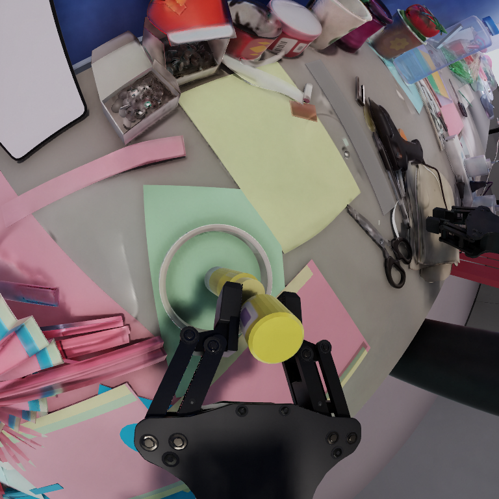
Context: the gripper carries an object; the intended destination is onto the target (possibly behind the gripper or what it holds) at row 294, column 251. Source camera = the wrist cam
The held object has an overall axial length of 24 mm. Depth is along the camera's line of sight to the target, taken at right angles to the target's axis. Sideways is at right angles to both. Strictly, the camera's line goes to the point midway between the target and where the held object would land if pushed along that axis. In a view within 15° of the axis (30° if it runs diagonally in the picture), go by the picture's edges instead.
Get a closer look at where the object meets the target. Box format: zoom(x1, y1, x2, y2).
zoom(210, 240, 340, 370)
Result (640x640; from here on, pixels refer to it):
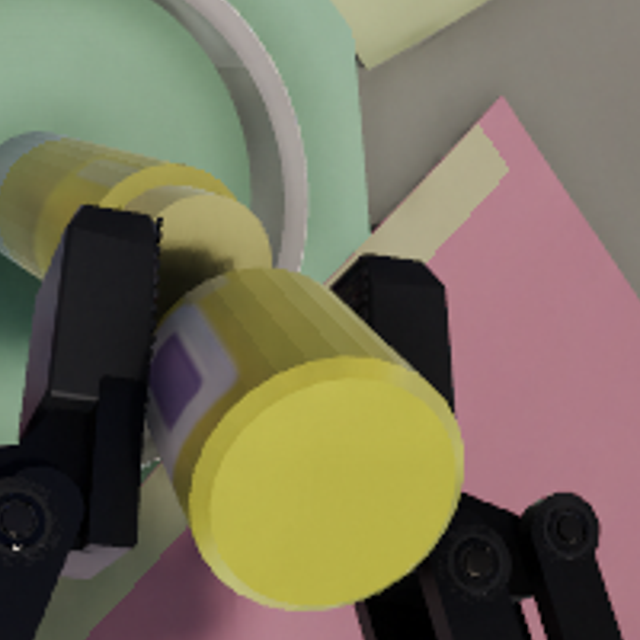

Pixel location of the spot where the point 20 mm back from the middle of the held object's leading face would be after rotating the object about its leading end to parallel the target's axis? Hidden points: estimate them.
[371, 443]

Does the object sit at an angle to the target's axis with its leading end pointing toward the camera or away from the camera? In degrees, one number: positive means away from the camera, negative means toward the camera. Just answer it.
7

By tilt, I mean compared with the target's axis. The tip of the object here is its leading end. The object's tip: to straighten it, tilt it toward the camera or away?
Toward, by 7°.

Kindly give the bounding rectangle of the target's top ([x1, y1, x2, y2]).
[131, 194, 272, 343]

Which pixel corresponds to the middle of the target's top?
[203, 269]

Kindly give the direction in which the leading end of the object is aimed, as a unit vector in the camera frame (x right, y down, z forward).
[-0.20, -0.10, 0.97]

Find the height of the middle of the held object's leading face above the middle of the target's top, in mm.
22.2 mm

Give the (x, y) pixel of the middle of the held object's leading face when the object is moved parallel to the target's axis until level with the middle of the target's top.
[161, 325]

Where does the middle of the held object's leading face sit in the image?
[253, 378]

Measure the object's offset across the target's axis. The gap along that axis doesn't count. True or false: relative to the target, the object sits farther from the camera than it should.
False
